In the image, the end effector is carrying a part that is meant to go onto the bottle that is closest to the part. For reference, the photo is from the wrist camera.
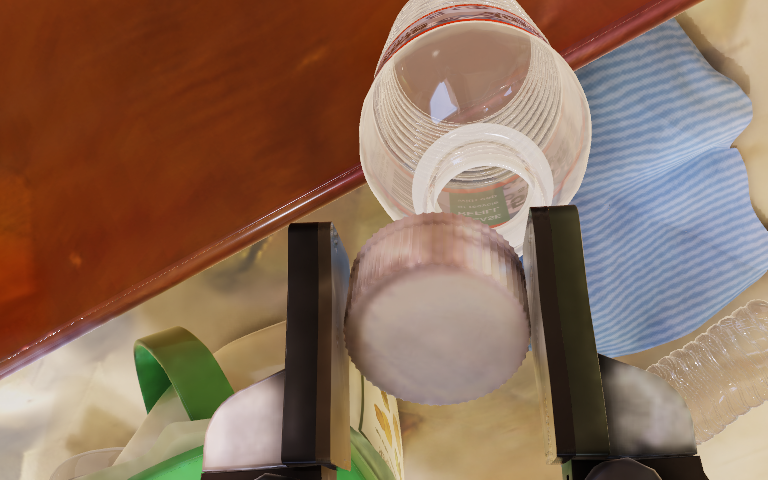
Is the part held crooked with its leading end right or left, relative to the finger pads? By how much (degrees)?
right, 1 deg

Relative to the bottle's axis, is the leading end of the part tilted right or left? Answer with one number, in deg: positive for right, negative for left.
+1

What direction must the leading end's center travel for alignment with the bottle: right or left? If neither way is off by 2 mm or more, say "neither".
right

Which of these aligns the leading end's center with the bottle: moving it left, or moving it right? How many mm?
right, 10.5 mm

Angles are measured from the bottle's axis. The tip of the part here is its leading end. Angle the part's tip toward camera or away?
away

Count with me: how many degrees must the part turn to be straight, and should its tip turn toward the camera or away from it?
8 degrees, away from the camera.
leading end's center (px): (436, 285)
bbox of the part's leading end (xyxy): [349, 210, 524, 351]
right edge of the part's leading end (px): (525, 279)
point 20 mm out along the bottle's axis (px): (492, 254)
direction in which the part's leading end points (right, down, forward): [0.06, -0.53, 0.85]

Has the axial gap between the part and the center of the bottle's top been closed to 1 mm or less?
no
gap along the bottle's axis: 31.1 mm
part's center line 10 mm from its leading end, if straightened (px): (436, 313)
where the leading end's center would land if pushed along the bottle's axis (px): (436, 218)
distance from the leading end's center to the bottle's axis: 10.5 mm
